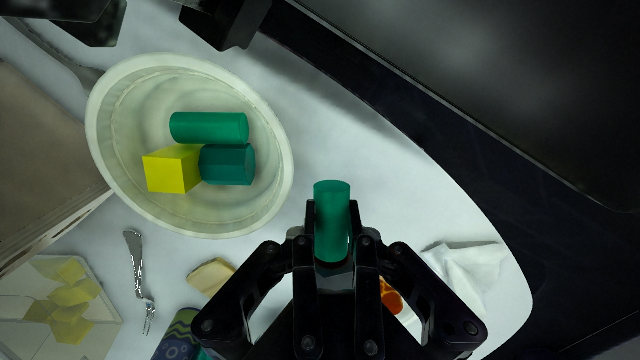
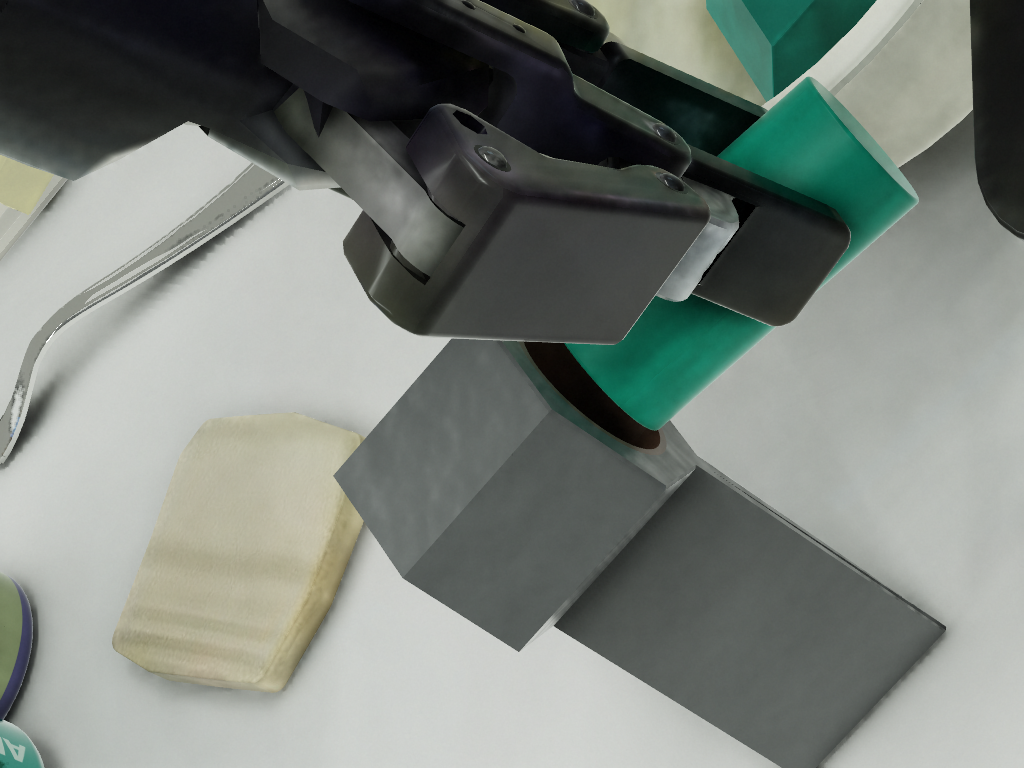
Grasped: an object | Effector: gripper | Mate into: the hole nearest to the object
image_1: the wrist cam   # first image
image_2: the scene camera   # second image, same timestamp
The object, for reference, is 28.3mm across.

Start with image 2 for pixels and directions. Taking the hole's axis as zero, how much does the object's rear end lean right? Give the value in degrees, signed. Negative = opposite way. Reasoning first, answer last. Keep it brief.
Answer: Leading end at (602, 369)
50 mm back along its center line: (822, 175)
If it were straight, that would be at (792, 153)
The difference has a component of 36.8 px right
At about 5.98 px/mm, that's 36.8 / 5.98 = 6.2 mm
Its rear end leans asin(6.2 / 50) = 7° that way, so its leading end points left
Answer: +7
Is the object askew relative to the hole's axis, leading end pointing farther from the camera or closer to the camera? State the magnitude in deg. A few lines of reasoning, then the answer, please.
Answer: If it were straight, the object would be seen about 74° from end-on
It's seen about 80° from end-on
Its rear end leans 80 - 74 = 6° farther from the camera, so its leading end points closer to the camera
Answer: 6° closer
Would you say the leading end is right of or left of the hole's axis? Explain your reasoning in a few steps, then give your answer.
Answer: Leading end at (602, 369), hole at (591, 386)
Gap along the axis ≈ 3.6 mm
Pushed straight in, it lands at (588, 384)
Its miss has a component of 4.0 px left
Scale that way ≈ 5.85 px/mm
Offset = 4.0 / 5.85 = 0.7 mm
Answer: Left
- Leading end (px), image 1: (330, 251)
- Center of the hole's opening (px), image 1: (330, 254)
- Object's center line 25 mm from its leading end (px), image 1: (330, 225)
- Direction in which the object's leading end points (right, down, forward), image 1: [0.00, 0.94, 0.33]
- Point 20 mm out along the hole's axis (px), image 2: (666, 301)
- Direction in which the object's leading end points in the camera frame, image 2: [-0.74, 0.65, 0.19]
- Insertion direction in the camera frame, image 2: [-0.63, 0.72, 0.30]
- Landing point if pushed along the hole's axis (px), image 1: (330, 254)
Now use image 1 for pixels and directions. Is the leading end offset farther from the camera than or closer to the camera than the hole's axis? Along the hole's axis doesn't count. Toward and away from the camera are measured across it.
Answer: Closer
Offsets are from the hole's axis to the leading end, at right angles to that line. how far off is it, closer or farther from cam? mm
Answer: closer, 0.6 mm
